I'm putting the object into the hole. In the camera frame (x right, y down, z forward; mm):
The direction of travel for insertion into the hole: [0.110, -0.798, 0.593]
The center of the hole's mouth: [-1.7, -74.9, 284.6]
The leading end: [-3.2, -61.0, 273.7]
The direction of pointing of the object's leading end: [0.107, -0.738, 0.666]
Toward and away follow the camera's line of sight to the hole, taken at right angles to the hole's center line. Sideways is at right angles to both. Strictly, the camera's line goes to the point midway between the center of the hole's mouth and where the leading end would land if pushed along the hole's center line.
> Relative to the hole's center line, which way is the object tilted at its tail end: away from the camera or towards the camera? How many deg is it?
Towards, 5 degrees
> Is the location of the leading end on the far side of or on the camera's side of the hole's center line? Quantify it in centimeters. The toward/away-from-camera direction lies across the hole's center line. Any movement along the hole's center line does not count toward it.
Camera's side, 0.06 cm
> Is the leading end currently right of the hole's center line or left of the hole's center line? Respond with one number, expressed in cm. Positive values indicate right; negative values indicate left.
+0.04
